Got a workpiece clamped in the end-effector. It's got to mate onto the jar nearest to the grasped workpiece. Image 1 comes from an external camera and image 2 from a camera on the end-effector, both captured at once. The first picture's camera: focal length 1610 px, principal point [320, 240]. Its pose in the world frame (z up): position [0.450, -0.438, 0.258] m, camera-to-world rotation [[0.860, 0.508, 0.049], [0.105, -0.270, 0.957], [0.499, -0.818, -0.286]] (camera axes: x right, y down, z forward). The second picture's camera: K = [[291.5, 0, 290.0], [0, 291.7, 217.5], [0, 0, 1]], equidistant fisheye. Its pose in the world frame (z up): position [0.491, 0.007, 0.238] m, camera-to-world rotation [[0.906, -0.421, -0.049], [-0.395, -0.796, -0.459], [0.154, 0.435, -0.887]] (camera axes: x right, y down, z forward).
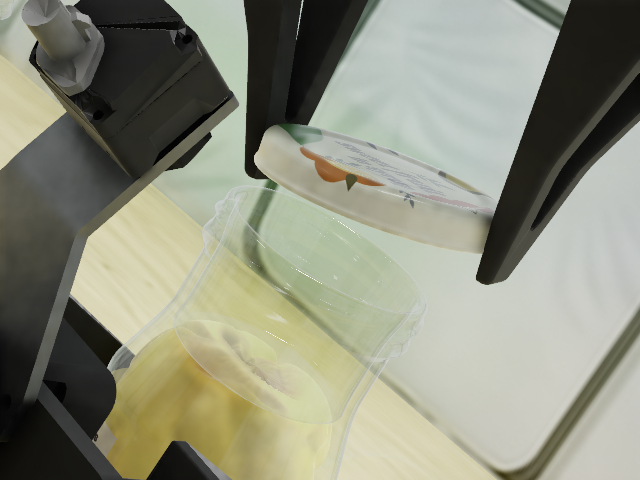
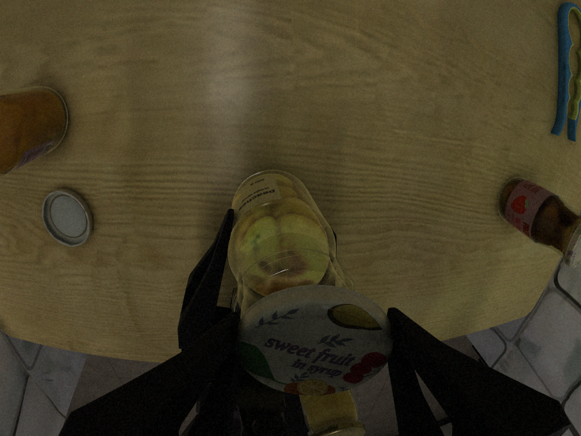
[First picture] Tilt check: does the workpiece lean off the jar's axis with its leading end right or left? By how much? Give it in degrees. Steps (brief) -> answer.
Leading end at [375, 203]
10 mm back along its center line: [390, 162]
If it were straight, that would be at [398, 166]
The difference has a component of 8.5 px left
At about 4.4 px/mm, that's 8.5 / 4.4 = 1.9 mm
Its rear end leans asin(1.9 / 10) = 11° that way, so its leading end points right
Final answer: 11° right
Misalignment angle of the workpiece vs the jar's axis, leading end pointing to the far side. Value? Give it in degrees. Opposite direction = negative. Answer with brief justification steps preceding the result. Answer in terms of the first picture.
If it were straight, the workpiece would be seen about 76° from end-on
It's seen about 80° from end-on
Its rear end leans 80 - 76 = 4° to the far side, so its leading end points to the near side
Final answer: -4
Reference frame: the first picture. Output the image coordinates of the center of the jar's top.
[330, 247]
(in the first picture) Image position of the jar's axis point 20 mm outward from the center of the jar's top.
[374, 176]
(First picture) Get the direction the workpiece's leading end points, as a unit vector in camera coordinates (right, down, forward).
[-0.33, 0.92, 0.21]
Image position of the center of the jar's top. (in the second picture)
[298, 317]
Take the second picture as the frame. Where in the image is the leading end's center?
[314, 342]
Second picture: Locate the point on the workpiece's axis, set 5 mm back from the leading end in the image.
[314, 352]
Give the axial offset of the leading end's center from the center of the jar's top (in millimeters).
15.0
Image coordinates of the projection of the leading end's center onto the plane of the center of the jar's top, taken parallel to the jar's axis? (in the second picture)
[306, 315]
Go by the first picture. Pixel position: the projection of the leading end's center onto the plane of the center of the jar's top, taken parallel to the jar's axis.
[342, 256]
